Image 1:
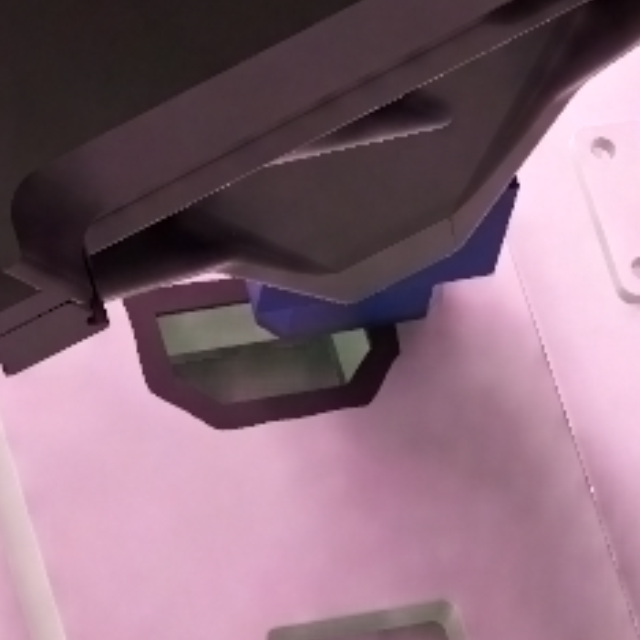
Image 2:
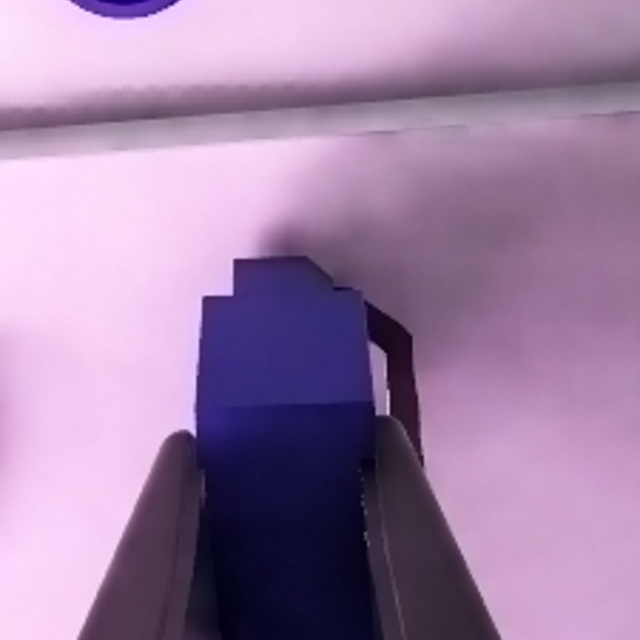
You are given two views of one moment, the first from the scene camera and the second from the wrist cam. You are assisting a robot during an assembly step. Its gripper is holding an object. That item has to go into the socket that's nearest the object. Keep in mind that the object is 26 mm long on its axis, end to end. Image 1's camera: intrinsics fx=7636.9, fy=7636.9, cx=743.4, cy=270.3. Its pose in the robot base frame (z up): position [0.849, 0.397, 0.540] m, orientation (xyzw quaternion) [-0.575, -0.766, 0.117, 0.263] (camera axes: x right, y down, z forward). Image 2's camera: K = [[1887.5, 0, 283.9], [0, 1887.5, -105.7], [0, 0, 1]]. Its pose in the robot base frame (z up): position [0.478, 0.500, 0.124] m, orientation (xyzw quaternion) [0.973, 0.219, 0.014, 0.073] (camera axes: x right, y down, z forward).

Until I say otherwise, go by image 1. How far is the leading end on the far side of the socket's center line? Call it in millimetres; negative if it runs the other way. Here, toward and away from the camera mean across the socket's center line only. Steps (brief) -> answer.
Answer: Image 1: leading end at [344, 290], socket at [269, 346]
Image 2: leading end at [286, 350], socket at [332, 422]
Let g be the gap along the axis, d the offset away from image 1's camera, and s the offset to the right in image 1
s ≈ 3.8 mm
In image 1 it looks 7.1 mm out along the axis: 0.52 g + 0.85 d = 7.1
In image 2 it looks -5.7 mm out along the axis: 0.41 g - 0.54 d - 0.74 s = -5.7
Solving: g = 2.2 mm, d = 7.0 mm
Answer: 7.0

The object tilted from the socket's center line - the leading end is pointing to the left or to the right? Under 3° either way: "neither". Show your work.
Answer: Leading end at [344, 290]
10 mm back along its center line: [358, 236]
If it were straight, that would be at [370, 234]
The difference has a component of 10.3 px to the left
At about 11.74 px/mm, that's 10.3 / 11.74 = 0.9 mm
Its back end leans asin(0.9 / 10) = 5° that way, so its leading end points to the right
Answer: Right

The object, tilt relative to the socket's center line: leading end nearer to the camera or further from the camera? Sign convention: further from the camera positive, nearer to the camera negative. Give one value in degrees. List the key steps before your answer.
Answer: Leading end at [344, 290]
10 mm back along its center line: [358, 236]
If it were straight, that would be at [370, 234]
The difference has a component of 7.1 px nearer to the camera
At about 9.9 px/mm, that's 7.1 / 9.9 = 0.7 mm
Its back end leans asin(0.7 / 10) = 4° that way, so its leading end points further from the camera
Answer: 4

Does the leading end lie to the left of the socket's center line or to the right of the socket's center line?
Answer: Right
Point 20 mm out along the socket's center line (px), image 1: [320, 233]
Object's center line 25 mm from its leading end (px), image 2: [290, 532]
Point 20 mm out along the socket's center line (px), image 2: [338, 541]
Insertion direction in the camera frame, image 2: [0.00, -0.15, 0.99]
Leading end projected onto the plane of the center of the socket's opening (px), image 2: [286, 340]
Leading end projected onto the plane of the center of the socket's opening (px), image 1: [338, 302]

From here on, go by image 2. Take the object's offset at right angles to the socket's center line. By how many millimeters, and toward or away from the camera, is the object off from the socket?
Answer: 7.1 mm toward the camera.

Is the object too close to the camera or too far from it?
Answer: Too close
